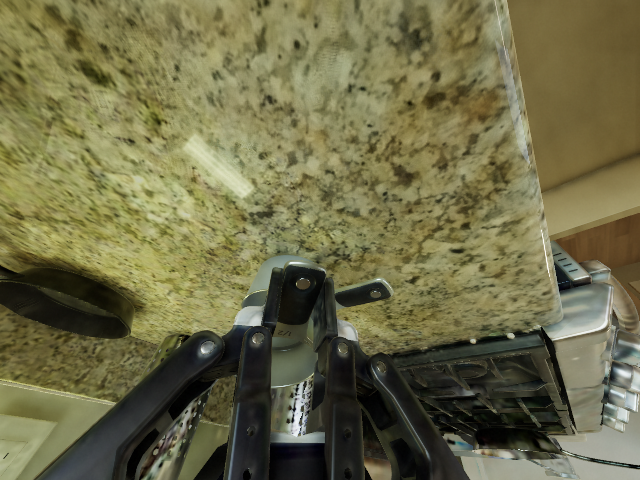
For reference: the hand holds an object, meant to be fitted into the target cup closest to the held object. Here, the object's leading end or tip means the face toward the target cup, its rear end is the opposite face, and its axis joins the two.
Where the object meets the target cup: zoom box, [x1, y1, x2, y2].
[170, 270, 320, 420]
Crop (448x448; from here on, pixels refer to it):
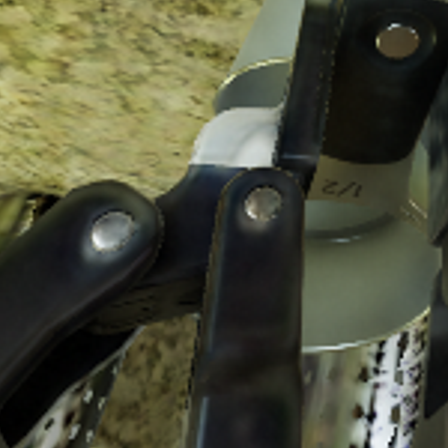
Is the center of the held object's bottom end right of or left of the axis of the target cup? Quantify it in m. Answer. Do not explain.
left, 0.0036 m
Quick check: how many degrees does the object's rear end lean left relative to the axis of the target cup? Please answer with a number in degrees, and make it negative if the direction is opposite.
-6
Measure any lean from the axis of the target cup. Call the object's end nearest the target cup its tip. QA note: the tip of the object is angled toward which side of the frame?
Left
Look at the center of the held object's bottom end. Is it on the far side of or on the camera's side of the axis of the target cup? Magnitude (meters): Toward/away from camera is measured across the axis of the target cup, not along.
camera's side, 0.0019 m
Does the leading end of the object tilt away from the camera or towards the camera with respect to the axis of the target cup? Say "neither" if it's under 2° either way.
away
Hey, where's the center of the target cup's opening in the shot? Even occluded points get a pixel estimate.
(344, 132)
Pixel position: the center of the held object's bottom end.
(324, 173)
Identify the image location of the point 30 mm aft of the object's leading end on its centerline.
(314, 268)
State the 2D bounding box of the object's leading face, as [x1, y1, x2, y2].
[214, 97, 429, 237]
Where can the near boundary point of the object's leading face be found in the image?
(336, 98)
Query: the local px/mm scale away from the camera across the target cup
1.4
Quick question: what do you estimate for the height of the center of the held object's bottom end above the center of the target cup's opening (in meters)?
0.0152 m
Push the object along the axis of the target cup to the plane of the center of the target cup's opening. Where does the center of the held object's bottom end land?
(334, 127)
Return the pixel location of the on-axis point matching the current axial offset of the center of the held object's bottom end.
(335, 177)
